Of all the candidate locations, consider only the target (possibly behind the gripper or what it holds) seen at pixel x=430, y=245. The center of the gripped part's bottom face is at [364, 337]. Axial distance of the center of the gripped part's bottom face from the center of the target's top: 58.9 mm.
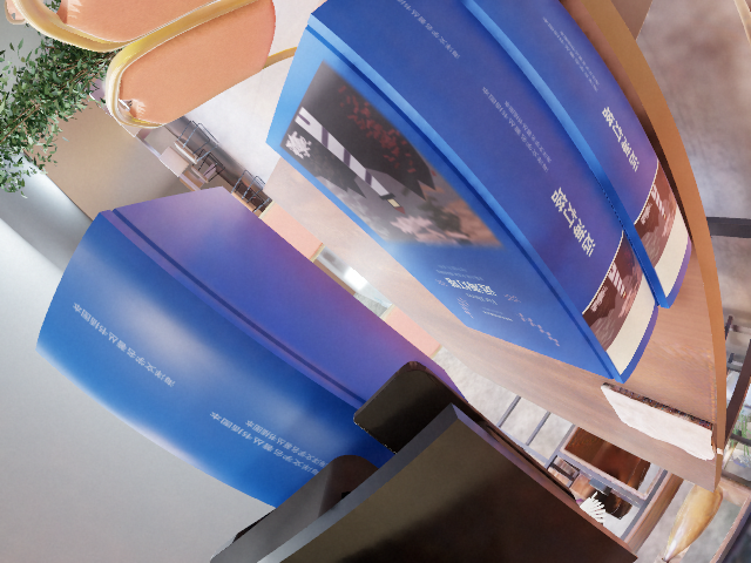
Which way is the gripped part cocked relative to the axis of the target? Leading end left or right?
right

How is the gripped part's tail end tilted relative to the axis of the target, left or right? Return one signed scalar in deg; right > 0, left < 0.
-5.2

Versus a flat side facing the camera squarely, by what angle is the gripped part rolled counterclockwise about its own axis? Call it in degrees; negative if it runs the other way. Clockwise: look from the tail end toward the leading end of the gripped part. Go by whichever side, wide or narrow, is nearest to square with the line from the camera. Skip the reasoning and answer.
-24.8

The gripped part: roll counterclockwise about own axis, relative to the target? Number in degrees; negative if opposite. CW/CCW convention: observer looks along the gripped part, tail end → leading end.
0.4

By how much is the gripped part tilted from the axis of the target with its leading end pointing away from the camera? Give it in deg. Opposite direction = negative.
-12.5

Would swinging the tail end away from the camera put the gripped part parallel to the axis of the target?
no

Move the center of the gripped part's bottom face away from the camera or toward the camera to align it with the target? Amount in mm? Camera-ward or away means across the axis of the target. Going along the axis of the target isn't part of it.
away, 6.9 mm
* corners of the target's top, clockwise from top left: [309, 12], [624, 384], [466, 326], [264, 142]
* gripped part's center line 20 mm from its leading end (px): [337, 365]
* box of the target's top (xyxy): [264, 12, 624, 384]
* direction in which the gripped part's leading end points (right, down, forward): [0.67, -0.74, -0.08]
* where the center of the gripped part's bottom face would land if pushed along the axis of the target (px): [435, 244]
